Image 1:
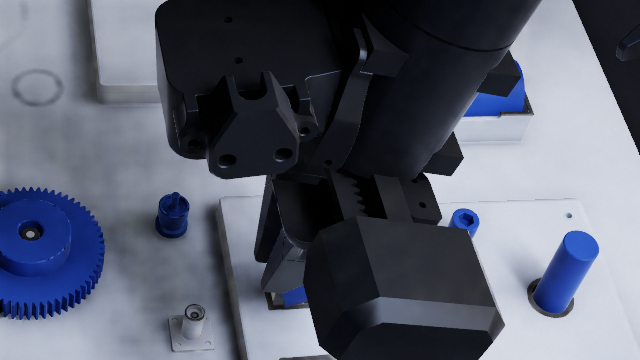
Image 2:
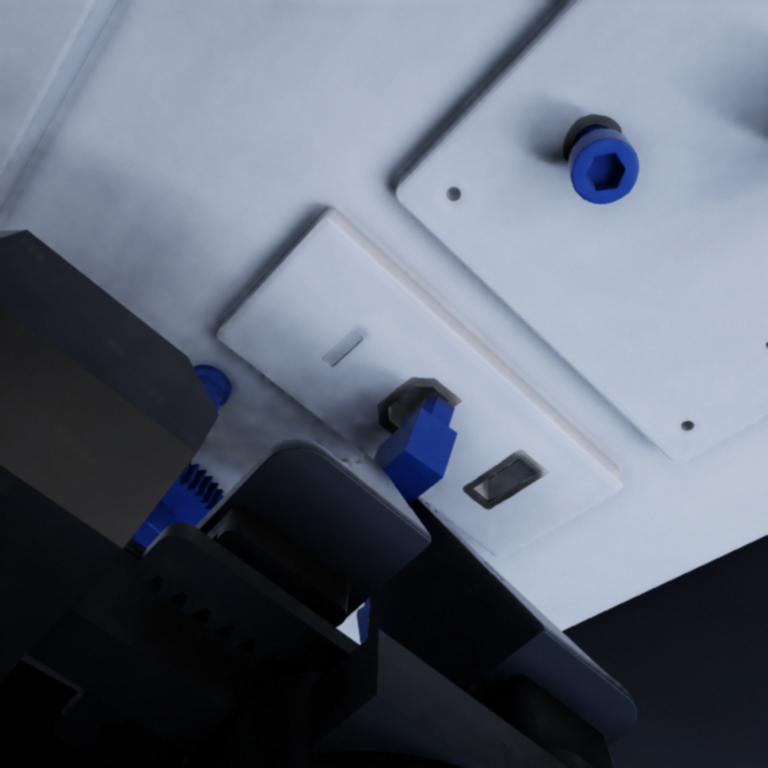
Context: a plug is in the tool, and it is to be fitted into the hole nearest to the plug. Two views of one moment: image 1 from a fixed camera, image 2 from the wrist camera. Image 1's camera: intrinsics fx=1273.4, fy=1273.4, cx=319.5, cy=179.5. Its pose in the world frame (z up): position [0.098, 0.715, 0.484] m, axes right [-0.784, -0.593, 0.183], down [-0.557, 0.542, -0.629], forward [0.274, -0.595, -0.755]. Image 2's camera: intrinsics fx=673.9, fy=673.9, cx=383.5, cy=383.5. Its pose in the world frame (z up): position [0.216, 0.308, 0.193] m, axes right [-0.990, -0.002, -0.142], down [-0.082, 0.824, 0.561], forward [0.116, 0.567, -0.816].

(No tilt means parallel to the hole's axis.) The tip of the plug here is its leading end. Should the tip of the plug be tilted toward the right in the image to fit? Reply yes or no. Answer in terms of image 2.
no

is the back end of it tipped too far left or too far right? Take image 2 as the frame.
left

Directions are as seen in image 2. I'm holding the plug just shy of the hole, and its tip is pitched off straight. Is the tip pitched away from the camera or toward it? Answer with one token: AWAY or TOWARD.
TOWARD

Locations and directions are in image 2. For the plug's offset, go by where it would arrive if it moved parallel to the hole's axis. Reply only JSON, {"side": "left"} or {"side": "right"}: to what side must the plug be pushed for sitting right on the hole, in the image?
{"side": "left"}

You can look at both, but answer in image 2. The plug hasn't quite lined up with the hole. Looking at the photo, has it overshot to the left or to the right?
It has overshot to the right.
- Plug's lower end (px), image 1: [300, 295]
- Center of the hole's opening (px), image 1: [292, 294]
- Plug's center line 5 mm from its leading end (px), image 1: [300, 288]
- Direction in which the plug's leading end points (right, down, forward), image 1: [-0.01, 0.65, 0.76]
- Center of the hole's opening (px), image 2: [413, 407]
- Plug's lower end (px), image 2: [426, 415]
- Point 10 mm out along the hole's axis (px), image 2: [410, 429]
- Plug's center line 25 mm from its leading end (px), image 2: [402, 479]
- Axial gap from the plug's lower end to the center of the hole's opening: 3 mm
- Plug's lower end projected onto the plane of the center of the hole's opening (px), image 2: [427, 409]
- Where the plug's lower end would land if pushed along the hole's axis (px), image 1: [299, 299]

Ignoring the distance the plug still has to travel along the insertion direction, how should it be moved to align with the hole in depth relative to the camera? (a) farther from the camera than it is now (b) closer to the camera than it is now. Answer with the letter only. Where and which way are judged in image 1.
a

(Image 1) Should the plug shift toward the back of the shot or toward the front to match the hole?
Toward the back
